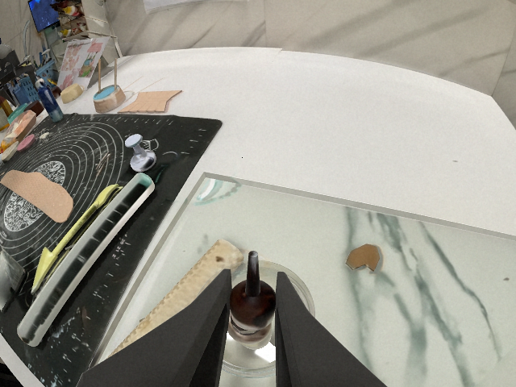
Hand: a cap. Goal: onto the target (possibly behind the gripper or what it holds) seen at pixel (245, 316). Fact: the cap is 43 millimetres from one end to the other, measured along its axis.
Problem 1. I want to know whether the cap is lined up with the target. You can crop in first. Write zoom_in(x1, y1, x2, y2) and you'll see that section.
zoom_in(200, 230, 330, 360)
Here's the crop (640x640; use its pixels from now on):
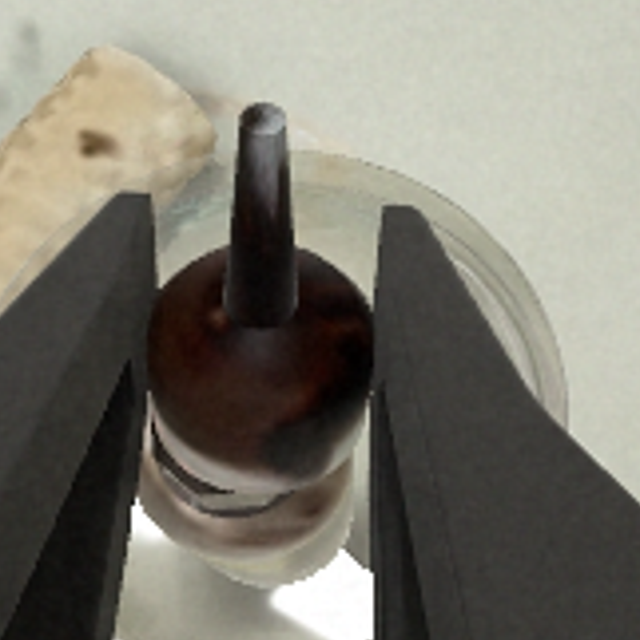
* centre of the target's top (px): (224, 425)
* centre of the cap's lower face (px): (259, 408)
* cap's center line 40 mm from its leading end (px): (262, 138)
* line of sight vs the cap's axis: 29.4 deg
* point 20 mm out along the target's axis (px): (200, 380)
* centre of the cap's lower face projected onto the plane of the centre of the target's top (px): (264, 422)
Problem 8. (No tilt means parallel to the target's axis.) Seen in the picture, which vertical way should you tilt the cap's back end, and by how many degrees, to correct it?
Down, 17.0°
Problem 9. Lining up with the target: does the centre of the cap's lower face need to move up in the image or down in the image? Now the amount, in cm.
down, 0.03 cm
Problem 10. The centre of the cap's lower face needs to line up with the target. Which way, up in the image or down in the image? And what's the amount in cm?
down, 0.03 cm
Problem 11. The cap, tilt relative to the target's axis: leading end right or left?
left
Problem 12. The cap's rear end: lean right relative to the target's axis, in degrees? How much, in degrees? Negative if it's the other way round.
4.4
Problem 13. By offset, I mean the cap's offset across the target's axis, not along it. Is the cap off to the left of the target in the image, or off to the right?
It's off to the right.
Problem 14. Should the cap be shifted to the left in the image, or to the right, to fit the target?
It should be shifted to the left.
